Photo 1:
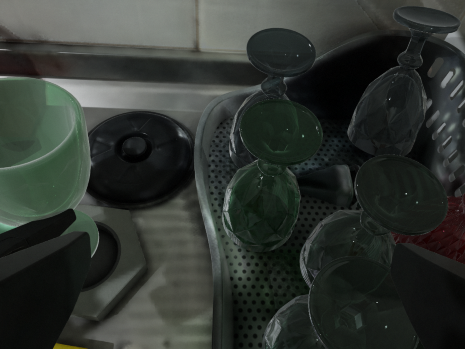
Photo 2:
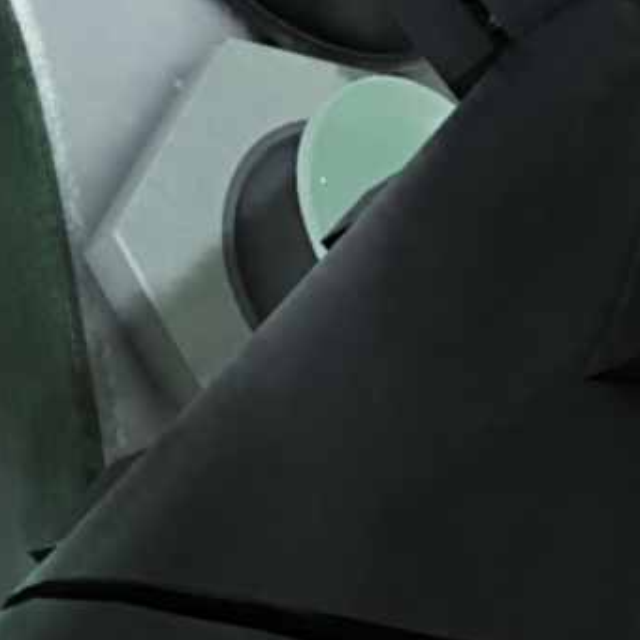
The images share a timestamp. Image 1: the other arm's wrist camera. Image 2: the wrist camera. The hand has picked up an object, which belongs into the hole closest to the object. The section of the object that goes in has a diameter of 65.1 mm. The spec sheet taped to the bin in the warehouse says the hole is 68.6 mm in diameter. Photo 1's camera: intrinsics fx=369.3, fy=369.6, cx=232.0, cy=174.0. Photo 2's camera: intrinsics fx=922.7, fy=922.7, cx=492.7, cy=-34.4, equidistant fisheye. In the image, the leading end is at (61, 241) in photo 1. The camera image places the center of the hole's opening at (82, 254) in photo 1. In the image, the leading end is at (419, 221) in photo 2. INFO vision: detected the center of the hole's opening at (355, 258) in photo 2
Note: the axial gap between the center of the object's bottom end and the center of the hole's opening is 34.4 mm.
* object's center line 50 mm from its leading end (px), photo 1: (48, 212)
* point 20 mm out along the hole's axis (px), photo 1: (76, 246)
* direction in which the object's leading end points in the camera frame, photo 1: [-0.15, 0.61, 0.78]
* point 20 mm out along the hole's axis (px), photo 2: (406, 234)
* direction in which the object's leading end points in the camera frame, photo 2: [-0.73, 0.54, 0.43]
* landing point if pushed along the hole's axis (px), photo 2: (327, 265)
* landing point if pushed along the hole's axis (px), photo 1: (72, 255)
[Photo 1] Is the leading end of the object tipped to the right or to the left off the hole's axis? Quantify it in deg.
left, 5°
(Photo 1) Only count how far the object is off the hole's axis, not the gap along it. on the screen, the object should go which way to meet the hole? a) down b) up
b
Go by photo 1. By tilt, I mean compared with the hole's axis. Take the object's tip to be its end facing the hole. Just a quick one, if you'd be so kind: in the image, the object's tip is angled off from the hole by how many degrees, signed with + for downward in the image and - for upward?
+4°
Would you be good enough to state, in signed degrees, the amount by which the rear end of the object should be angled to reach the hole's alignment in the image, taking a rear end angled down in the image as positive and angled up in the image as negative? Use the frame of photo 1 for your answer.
+4°
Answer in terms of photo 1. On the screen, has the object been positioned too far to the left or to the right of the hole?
It has been positioned too far to the left.
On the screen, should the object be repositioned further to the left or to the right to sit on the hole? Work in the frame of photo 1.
It should be repositioned further to the right.
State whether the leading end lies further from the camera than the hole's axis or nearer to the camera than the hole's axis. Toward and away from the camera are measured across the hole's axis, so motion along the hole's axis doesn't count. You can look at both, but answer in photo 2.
nearer
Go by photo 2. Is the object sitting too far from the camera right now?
No
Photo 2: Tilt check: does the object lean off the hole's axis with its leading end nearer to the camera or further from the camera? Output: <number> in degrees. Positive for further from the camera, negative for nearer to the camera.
-6
